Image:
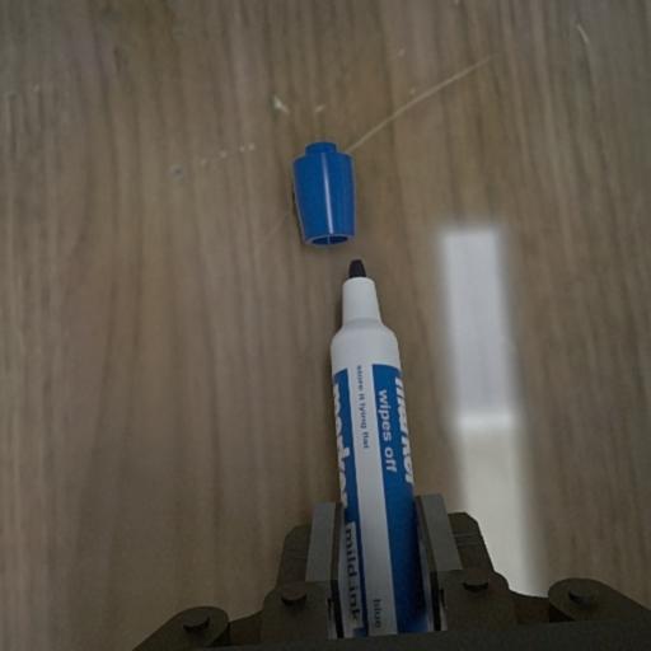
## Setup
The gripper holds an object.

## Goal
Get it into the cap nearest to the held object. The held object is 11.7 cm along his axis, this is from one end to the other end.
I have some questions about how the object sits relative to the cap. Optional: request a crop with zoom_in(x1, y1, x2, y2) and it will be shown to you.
zoom_in(260, 170, 440, 350)
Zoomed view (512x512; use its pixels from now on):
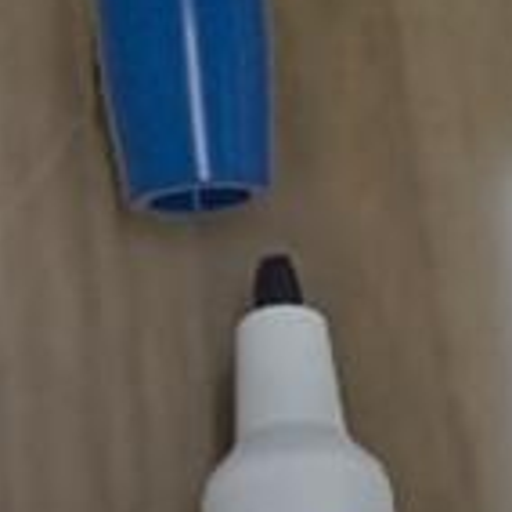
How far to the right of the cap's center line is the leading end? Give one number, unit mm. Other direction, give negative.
6.4
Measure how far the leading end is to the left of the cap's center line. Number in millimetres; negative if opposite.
-6.4
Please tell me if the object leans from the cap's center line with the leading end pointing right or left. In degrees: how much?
Right, 1°
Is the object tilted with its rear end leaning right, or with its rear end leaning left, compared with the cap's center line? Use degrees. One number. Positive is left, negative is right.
1
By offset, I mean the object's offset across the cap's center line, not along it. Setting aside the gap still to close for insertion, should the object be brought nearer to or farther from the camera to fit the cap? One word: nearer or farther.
farther
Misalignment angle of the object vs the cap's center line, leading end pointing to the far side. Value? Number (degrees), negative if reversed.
18
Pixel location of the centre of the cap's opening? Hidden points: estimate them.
[199, 200]
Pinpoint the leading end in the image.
[268, 250]
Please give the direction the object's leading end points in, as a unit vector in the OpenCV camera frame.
[-0.06, -0.91, 0.41]
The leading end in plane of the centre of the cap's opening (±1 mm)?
No
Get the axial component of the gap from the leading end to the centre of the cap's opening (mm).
7.0 mm
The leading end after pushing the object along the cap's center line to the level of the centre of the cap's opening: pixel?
[261, 182]
